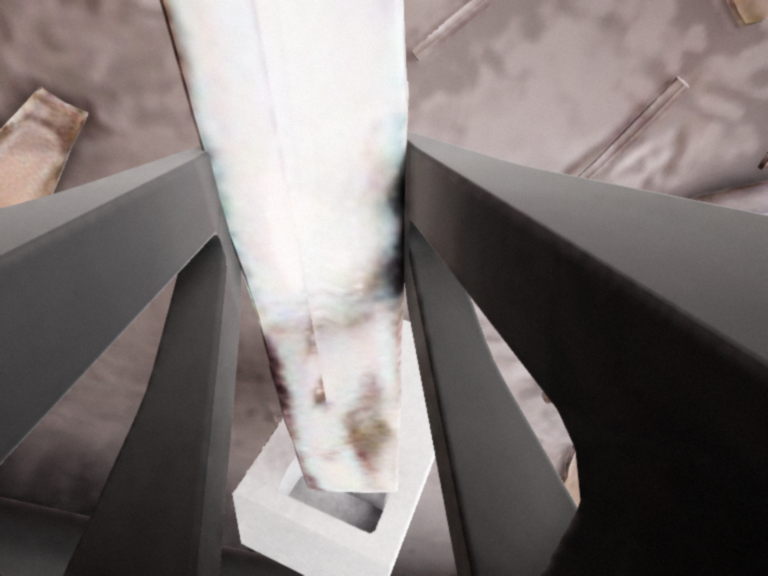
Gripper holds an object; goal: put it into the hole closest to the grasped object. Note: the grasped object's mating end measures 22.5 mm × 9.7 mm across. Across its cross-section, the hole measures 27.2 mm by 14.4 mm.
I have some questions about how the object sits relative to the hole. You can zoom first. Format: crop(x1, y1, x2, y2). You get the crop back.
crop(160, 146, 590, 576)
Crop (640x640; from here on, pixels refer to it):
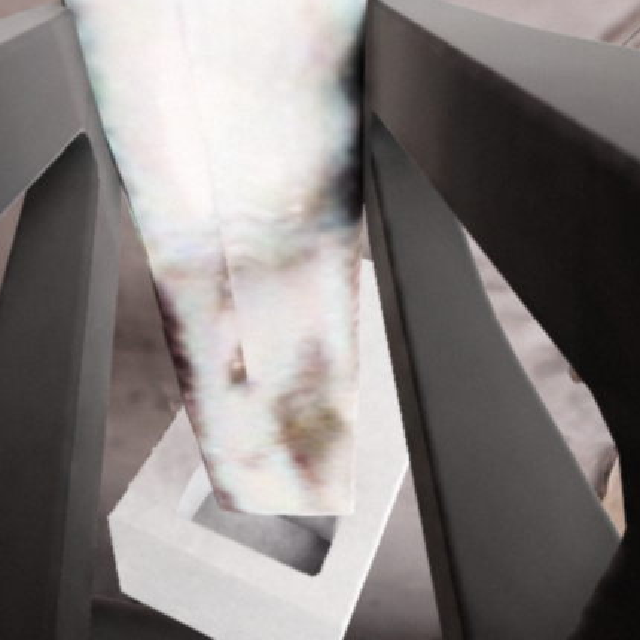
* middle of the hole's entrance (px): x=261, y=507
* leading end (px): x=287, y=492
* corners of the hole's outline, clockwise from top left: x=211, y=443, x=348, y=505, x=316, y=581, x=170, y=512
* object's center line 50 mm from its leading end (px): x=256, y=289
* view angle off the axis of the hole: 26°
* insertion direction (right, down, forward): [-0.11, 0.72, 0.68]
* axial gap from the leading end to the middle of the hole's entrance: 9.8 mm
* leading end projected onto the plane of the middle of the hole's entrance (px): x=283, y=519
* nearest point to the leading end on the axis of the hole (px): x=264, y=480
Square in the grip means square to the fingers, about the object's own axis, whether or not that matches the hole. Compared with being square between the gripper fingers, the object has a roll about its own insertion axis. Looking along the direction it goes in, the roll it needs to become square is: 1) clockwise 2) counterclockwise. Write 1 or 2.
2
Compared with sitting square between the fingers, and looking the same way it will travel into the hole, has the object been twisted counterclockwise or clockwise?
clockwise
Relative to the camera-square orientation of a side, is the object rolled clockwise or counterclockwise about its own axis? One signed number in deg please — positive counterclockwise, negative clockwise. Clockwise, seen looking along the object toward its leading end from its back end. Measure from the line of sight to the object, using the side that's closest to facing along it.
-14
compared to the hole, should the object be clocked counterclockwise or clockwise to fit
clockwise
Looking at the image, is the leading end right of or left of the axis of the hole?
right
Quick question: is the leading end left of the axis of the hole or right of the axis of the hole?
right
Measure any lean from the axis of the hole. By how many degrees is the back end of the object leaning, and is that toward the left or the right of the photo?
8°, toward the left.
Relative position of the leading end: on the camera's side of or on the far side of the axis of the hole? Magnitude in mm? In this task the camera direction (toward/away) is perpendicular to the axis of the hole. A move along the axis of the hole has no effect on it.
camera's side, 1.6 mm
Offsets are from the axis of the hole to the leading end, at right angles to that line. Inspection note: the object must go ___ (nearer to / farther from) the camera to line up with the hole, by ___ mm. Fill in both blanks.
Farther from, 1.6 mm
